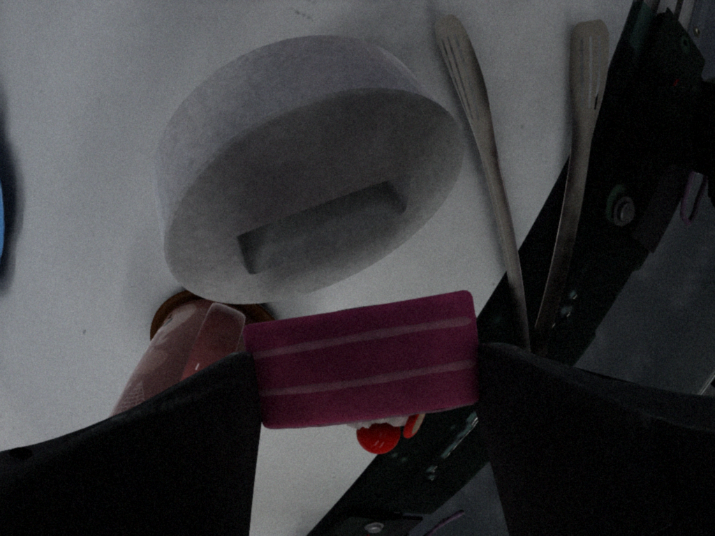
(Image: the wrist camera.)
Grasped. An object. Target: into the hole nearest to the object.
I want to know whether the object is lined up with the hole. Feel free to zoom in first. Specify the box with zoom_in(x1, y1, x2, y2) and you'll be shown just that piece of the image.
zoom_in(90, 60, 530, 500)
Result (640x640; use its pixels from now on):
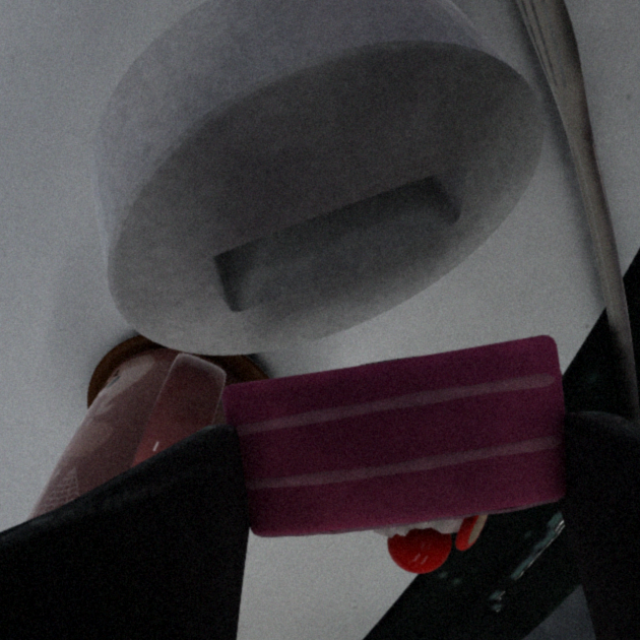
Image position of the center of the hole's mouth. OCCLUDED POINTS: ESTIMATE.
[345, 240]
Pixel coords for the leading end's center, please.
[393, 360]
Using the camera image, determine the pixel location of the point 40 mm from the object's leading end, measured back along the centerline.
[419, 540]
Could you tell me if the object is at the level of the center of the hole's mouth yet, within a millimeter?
No
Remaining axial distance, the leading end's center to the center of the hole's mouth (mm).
36.5 mm
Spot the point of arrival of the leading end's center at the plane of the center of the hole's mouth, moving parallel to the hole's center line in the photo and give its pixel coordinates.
[329, 228]
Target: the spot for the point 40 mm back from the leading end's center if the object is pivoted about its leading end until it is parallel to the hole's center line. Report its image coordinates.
[478, 530]
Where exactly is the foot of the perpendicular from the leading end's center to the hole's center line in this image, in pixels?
[407, 364]
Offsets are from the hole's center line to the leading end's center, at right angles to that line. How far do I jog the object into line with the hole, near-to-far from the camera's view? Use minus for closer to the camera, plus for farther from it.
+8.7 mm
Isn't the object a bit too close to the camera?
Yes
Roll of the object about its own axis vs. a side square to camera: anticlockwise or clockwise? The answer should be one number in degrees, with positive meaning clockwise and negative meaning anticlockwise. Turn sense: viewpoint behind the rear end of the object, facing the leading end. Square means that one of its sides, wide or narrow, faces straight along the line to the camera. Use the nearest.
-5
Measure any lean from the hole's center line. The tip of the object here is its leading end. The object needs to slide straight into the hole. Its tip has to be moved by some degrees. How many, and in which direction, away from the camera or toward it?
13 degrees, away from the camera.
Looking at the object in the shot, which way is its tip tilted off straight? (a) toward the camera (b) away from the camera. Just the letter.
a
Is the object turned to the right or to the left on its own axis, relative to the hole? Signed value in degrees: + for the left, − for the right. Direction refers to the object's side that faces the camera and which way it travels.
10
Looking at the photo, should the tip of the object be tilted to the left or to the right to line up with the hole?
To the left.
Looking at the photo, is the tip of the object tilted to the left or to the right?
To the right.
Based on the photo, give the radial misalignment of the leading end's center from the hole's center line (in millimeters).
9.0 mm
